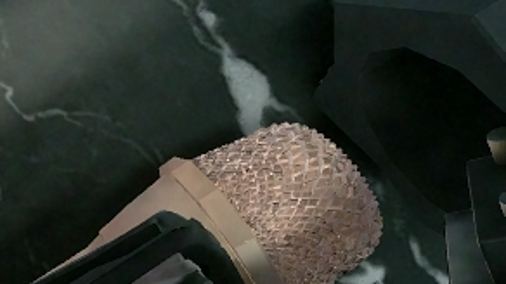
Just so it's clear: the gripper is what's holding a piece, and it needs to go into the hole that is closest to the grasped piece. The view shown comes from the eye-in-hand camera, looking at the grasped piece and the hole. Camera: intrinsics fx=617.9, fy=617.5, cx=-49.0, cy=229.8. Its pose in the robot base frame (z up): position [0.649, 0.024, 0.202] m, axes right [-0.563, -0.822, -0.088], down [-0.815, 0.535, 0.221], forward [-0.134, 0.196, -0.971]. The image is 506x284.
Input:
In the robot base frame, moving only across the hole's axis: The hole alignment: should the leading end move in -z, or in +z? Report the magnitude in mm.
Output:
+z, 10.7 mm

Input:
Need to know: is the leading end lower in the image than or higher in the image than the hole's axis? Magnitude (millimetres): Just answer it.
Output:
higher, 5.7 mm

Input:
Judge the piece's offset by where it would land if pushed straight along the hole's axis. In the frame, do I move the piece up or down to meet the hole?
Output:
down

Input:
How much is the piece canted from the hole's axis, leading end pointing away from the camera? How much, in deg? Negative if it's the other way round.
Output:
0.4

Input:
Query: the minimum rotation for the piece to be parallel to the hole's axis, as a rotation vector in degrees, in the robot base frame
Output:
[0, 0, 0]

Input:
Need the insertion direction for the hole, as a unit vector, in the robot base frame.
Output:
[0.00, -1.00, 0.00]

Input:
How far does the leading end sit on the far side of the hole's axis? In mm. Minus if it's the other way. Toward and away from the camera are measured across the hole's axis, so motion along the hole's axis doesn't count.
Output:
9.2

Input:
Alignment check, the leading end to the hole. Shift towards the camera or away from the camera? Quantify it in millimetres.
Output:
towards, 9.2 mm
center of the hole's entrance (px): [441, 145]
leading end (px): [340, 174]
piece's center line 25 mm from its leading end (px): [249, 228]
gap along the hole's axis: 17.4 mm
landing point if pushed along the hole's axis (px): [408, 135]
